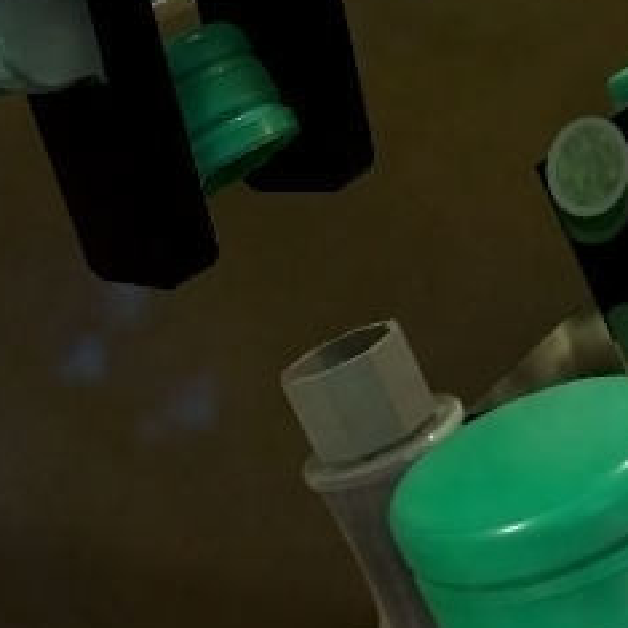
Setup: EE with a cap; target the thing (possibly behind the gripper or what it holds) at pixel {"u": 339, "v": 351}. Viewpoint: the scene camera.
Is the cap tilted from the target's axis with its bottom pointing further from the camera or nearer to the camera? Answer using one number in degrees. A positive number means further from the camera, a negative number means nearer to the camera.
-8
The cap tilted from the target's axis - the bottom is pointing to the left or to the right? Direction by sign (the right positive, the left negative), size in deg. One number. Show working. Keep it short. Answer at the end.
Bottom at [221, 179]
10 mm back along its center line: [182, 114]
If it were straight, that would be at [187, 110]
The difference has a component of 6.8 px to the left
At about 7.46 px/mm, that's 6.8 / 7.46 = 0.9 mm
Its rear end leans asin(0.9 / 10) = 5° that way, so its bottom points to the right
Final answer: +5
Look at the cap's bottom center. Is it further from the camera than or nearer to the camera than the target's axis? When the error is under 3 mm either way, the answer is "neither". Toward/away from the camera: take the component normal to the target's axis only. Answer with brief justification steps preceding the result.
Bottom at [221, 179], target at [339, 351]
Gap along the axis ≈ 30.1 mm
Pushed straight on, it lands at [317, 373]
Its miss has a component of 10.2 px nearer to the camera
Scale that way ≈ 1.5 px/mm
Offset = 10.2 / 1.5 = 6.8 mm
Final answer: Nearer
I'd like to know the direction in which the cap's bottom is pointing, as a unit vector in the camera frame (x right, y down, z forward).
[0.52, 0.85, 0.09]
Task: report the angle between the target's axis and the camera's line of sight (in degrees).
78°
